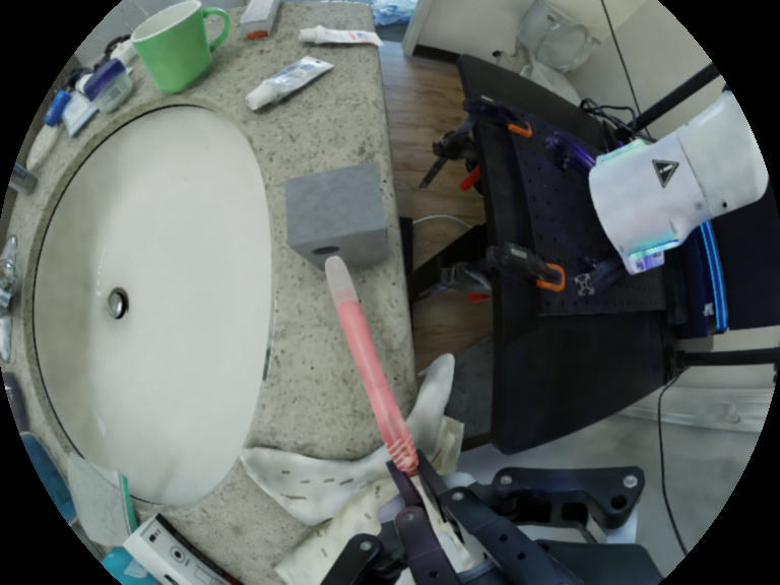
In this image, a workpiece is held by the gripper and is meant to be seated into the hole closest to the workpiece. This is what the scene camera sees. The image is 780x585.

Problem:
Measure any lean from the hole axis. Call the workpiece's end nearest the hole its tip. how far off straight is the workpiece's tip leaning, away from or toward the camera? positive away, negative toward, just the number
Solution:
+12°

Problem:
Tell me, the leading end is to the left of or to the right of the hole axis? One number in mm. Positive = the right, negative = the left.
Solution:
2.9

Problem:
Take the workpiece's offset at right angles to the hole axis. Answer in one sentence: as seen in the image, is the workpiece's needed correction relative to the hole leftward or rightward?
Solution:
Its needed correction is leftward.

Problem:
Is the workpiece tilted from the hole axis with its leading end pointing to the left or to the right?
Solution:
Left

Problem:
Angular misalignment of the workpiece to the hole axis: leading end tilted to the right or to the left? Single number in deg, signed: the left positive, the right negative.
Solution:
9

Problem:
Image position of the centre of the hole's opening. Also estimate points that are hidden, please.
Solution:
[325, 250]

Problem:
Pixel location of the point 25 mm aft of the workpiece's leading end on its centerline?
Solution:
[346, 301]

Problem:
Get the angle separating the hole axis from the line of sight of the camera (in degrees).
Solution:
73

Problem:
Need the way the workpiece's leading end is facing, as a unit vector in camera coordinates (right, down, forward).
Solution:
[-0.35, -0.90, 0.27]

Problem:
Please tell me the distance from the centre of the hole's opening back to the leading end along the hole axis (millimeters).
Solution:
4.2

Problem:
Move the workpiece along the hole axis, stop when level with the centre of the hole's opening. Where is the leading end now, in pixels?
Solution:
[331, 250]

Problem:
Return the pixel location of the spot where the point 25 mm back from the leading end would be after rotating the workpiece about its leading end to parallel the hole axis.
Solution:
[338, 304]
